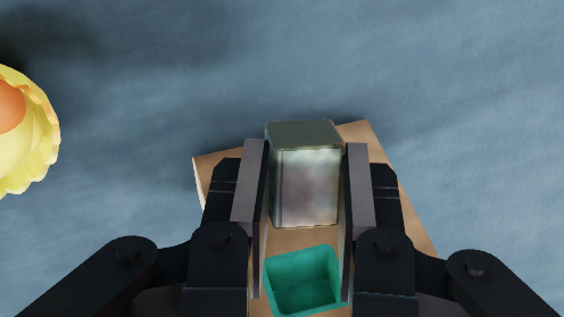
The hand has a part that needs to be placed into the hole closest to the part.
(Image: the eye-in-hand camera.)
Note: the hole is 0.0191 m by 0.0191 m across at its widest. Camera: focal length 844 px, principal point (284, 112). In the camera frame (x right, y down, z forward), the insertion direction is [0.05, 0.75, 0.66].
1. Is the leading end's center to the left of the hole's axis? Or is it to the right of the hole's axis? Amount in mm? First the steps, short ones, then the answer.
Leading end at (301, 212), hole at (304, 281)
Gap along the axis ≈ 28.5 mm
Pushed straight in, it lands at (305, 280)
Its miss has a component of 1.1 px to the right
Scale that way ≈ 3.53 px/mm
Offset = 1.1 / 3.53 = 0.3 mm
So: Right, 0.3 mm

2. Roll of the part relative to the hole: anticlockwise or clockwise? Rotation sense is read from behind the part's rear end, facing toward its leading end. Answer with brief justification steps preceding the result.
Across its leading end, its midline runs from (267, 214) to (335, 210)
Matched to the hole, that would run from (268, 216) to (334, 209)
So it's rolled about 5° clockwise
So: Clockwise

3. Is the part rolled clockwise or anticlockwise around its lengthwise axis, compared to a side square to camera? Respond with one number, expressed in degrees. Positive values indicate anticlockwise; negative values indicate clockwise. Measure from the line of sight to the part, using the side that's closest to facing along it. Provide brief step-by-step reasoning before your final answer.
Across its leading end, its midline runs from (267, 214) to (335, 210)
Square to the camera, that would run from (267, 211) to (336, 213)
So it's rolled about 12° anticlockwise
So: 12

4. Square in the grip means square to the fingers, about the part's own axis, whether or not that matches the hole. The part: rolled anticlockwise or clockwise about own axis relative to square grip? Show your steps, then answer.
Across its leading end, its midline runs from (267, 214) to (335, 210)
Square in the fingers, that would run from (267, 211) to (336, 213)
So it's rolled about 12° anticlockwise
So: Anticlockwise

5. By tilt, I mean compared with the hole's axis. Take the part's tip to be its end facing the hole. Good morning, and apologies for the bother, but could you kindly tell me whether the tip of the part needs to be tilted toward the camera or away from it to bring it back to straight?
Away

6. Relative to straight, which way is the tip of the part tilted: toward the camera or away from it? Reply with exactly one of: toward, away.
toward
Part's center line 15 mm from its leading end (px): (303, 160)
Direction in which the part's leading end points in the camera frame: [-0.02, 0.93, 0.36]
